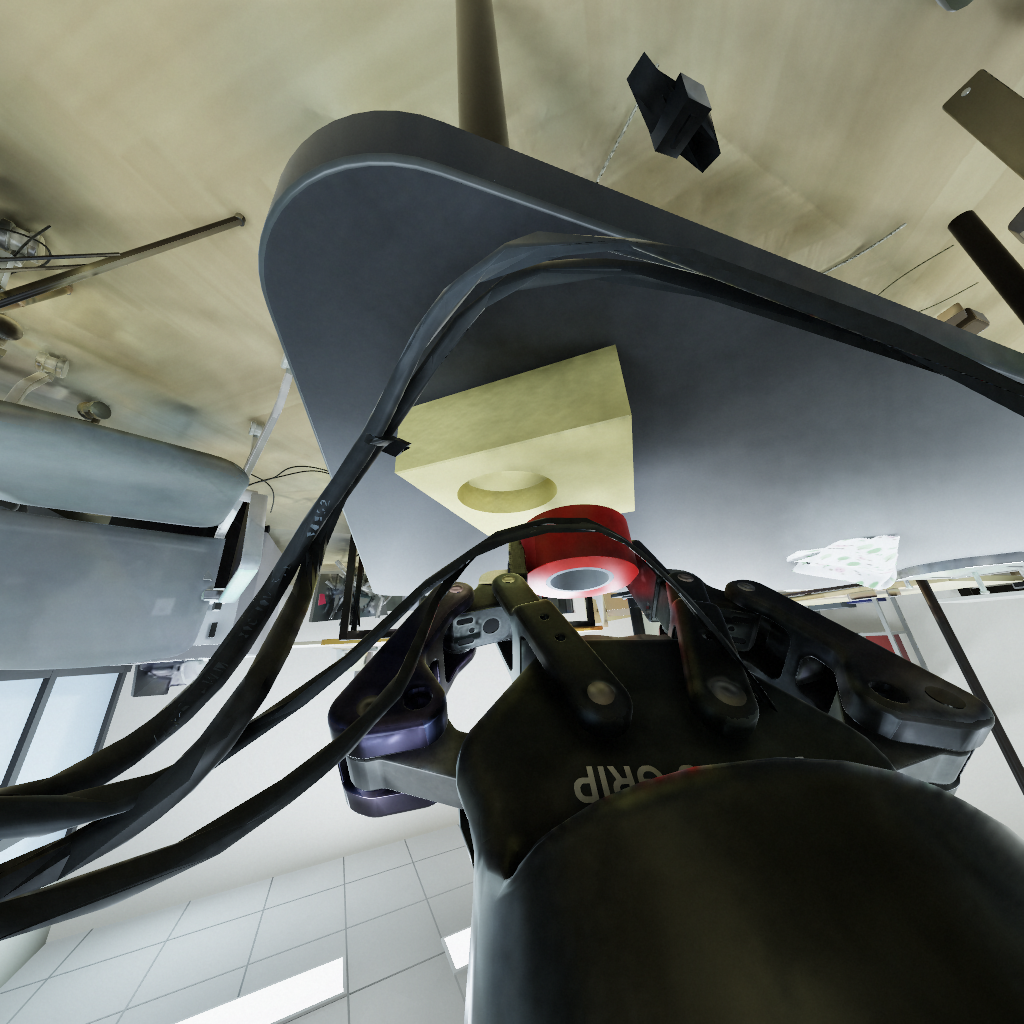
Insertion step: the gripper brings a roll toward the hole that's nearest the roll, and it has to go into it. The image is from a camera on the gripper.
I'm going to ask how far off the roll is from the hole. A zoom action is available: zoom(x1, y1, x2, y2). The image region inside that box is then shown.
zoom(360, 300, 730, 670)
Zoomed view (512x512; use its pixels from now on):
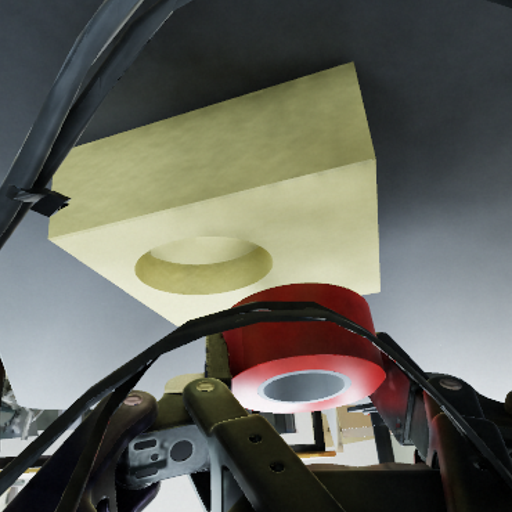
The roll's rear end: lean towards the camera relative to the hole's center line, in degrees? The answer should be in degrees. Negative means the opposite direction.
11
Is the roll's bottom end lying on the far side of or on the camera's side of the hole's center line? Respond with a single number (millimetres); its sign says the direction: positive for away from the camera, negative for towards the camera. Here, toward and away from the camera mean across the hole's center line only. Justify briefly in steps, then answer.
Leading end at (294, 322), hole at (204, 269)
Gap along the axis ≈ 24.9 mm
Pushed straight in, it lands at (285, 258)
Its miss has a component of 3.0 px towards the camera
Scale that way ≈ 1.11 px/mm
Offset = 3.0 / 1.11 = 2.7 mm
So: -2.7
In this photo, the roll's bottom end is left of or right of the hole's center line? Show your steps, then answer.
Leading end at (294, 322), hole at (204, 269)
Gap along the axis ≈ 24.9 mm
Pushed straight in, it lands at (285, 258)
Its miss has a component of 82.4 px right
Scale that way ≈ 2.66 px/mm
Offset = 82.4 / 2.66 = 31.0 mm
So: Right
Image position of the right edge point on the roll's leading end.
(368, 316)
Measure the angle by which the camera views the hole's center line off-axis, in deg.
66 deg
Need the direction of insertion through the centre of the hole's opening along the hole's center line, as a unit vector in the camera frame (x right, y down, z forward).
[-0.06, -0.93, 0.37]
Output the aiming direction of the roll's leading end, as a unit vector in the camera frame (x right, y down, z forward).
[-0.03, -0.85, 0.53]
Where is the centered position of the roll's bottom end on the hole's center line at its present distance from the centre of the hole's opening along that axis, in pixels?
(207, 332)
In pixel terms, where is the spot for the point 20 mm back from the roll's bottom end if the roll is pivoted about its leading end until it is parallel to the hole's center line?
(301, 378)
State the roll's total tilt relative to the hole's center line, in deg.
11 deg
